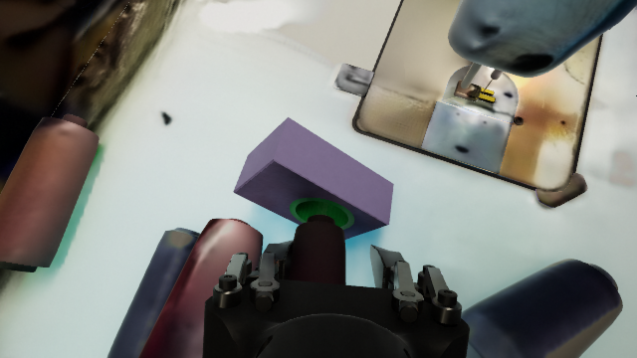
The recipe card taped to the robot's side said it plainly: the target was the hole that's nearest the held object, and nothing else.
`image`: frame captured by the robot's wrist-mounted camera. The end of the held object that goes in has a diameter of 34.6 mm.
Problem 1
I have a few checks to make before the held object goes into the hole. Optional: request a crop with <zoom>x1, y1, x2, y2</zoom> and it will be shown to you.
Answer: <zoom>270, 180, 390, 300</zoom>
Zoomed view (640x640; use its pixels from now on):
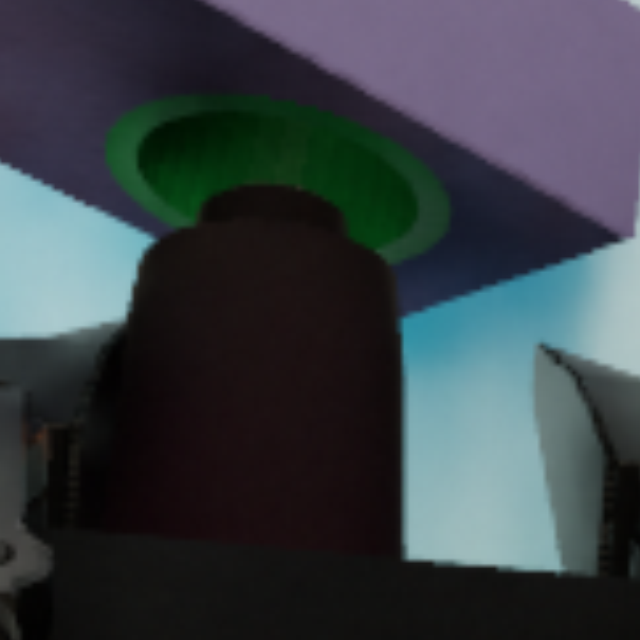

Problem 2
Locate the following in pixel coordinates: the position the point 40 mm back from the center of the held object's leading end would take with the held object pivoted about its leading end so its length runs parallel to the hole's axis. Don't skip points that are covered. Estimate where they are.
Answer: [201, 522]

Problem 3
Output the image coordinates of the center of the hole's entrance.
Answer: [276, 187]

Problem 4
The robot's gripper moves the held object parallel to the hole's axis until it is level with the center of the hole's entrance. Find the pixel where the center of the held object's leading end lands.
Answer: [278, 188]

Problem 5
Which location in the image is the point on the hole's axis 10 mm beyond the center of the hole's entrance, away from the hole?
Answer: [259, 257]

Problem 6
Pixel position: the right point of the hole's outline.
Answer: [416, 220]

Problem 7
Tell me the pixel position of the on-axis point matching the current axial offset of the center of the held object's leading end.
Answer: [270, 212]

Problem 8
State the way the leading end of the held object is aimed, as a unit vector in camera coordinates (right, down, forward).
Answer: [0.07, -0.83, 0.55]

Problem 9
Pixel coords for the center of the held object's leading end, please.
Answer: [272, 213]
